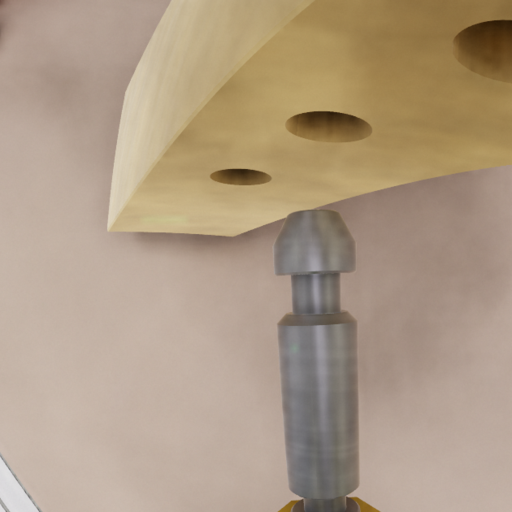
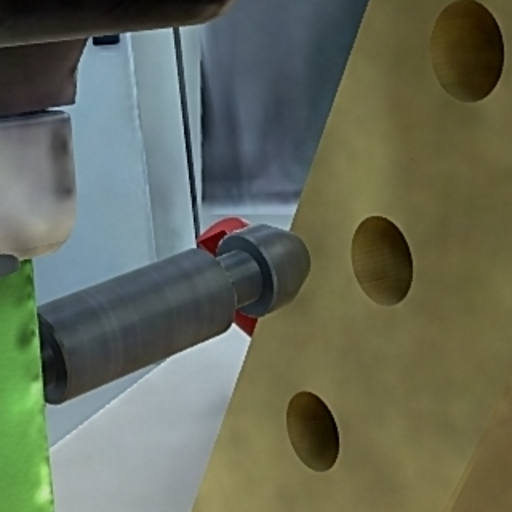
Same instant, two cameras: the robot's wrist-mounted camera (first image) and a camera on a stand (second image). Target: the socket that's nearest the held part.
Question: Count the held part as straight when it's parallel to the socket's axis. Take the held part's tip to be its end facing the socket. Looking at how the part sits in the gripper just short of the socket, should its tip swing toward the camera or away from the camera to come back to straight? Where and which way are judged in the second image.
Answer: Its tip should swing 5° toward the camera.
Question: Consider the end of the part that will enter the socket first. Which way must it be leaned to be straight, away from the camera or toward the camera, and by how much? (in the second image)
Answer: Toward the camera, 5°
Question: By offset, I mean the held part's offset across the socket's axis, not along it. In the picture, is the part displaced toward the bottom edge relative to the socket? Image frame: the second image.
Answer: No
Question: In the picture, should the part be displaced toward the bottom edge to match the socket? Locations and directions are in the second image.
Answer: Yes
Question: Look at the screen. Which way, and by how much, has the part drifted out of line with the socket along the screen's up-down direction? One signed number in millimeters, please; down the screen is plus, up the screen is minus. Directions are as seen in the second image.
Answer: -2.9 mm
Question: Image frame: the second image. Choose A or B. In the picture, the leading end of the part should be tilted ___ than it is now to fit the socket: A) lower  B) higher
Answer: A
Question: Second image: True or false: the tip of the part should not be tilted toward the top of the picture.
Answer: True
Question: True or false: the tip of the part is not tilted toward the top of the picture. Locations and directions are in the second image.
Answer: False
